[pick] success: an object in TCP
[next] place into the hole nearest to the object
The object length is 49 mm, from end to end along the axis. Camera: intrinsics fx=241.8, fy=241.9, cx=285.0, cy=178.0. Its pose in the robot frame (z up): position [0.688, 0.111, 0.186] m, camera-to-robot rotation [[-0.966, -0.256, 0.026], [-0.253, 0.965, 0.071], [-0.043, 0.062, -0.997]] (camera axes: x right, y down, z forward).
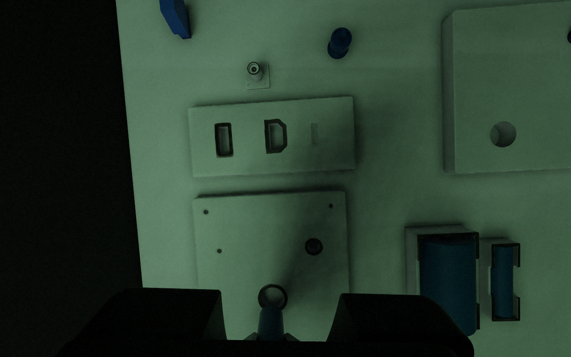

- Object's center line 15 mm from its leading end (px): [270, 328]
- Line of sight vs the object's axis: 26°
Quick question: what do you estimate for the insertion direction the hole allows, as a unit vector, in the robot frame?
[0.00, 0.00, -1.00]
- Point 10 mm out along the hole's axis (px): [271, 306]
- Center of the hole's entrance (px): [272, 298]
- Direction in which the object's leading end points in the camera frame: [-0.05, 0.07, 1.00]
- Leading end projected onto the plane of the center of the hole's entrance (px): [272, 305]
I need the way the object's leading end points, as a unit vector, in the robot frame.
[0.06, 0.15, -0.99]
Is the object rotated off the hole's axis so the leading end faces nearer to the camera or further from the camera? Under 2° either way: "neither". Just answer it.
Further
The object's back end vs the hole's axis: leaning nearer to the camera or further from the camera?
Nearer
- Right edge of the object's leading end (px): [282, 318]
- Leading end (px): [271, 316]
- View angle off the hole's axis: 30°
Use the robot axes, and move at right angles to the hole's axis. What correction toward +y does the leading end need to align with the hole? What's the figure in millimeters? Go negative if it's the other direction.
-5.2
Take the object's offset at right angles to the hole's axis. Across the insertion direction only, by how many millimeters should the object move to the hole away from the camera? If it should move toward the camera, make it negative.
-5.3 mm
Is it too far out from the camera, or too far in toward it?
Too far out from the camera, 5.3 mm.
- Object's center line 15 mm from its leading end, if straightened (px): [268, 331]
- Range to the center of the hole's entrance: 19.8 cm
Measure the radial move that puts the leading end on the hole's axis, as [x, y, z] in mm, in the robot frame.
[1.3, -5.2, 0.0]
